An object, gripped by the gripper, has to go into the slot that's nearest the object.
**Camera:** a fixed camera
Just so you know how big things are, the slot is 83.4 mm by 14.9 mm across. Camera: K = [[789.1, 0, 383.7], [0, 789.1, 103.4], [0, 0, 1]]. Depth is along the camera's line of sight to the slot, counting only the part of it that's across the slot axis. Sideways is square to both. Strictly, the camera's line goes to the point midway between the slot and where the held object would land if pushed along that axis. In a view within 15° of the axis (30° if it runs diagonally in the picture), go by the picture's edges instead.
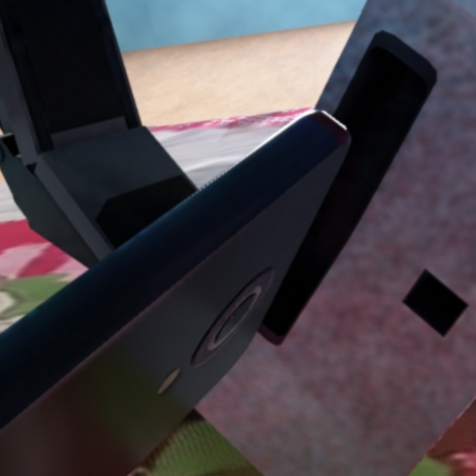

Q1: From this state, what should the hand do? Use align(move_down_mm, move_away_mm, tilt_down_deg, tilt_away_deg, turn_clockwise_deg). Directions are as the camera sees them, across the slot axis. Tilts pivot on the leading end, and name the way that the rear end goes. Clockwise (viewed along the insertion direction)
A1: align(0.2, 0.3, -4, -3, 0)
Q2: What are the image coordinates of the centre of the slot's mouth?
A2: [323, 210]
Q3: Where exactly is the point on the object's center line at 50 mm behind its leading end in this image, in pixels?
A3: [91, 413]
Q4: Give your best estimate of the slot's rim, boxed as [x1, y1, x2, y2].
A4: [239, 40, 435, 343]
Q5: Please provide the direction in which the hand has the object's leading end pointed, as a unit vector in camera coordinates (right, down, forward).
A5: [0.49, -0.40, 0.77]
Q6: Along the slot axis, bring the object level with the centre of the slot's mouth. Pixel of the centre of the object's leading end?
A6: [324, 208]
